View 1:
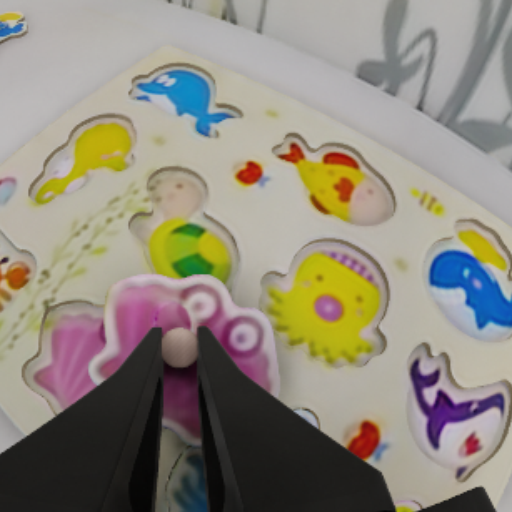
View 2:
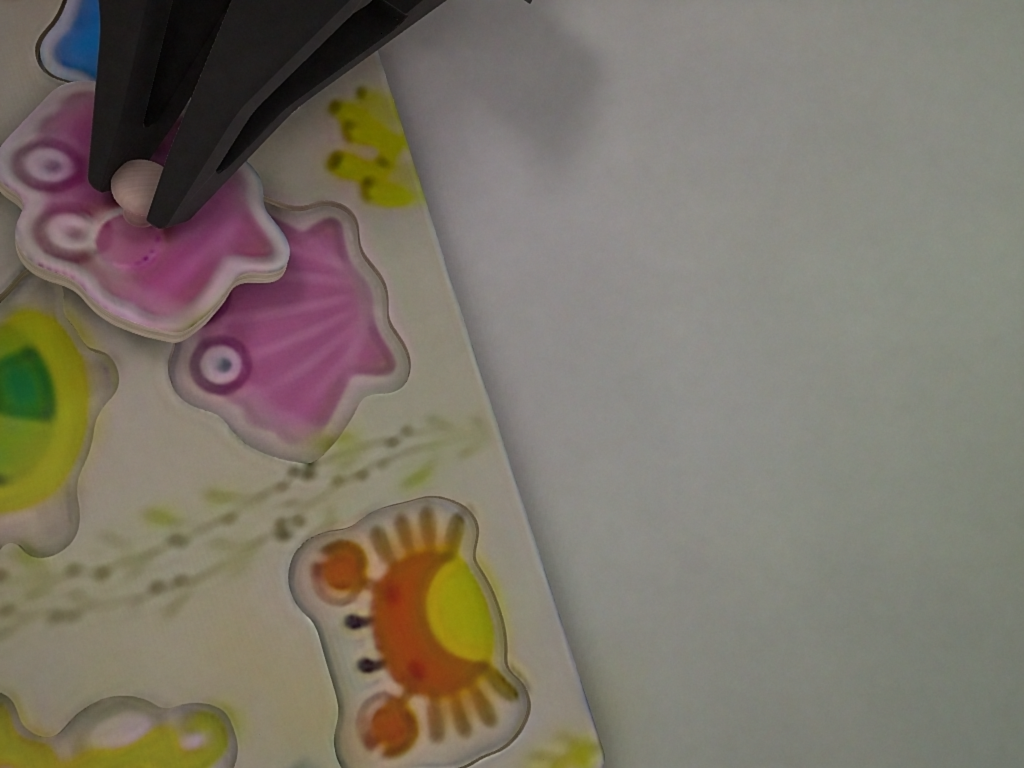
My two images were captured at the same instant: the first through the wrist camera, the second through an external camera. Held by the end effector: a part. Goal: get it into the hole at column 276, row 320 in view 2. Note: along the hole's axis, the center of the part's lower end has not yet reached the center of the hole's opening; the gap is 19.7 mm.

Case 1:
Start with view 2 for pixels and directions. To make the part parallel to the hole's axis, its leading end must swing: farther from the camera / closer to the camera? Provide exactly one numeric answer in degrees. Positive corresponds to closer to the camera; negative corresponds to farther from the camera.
-17
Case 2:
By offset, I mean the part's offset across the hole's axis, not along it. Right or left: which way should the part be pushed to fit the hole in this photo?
It should be pushed to the right.
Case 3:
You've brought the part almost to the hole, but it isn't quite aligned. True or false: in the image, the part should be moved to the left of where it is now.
False
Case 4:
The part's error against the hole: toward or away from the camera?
Away
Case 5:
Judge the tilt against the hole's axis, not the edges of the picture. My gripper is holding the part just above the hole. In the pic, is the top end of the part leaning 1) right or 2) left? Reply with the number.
1
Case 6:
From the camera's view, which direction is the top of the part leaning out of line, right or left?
Right
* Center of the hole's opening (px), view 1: [100, 365]
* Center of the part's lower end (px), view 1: [186, 354]
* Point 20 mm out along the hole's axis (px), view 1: [86, 354]
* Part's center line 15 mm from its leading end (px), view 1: [187, 361]
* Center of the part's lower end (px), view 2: [141, 209]
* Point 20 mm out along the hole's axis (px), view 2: [277, 294]
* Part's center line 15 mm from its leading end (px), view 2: [146, 161]
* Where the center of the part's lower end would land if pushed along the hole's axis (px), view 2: [150, 241]
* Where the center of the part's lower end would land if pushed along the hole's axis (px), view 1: [187, 365]
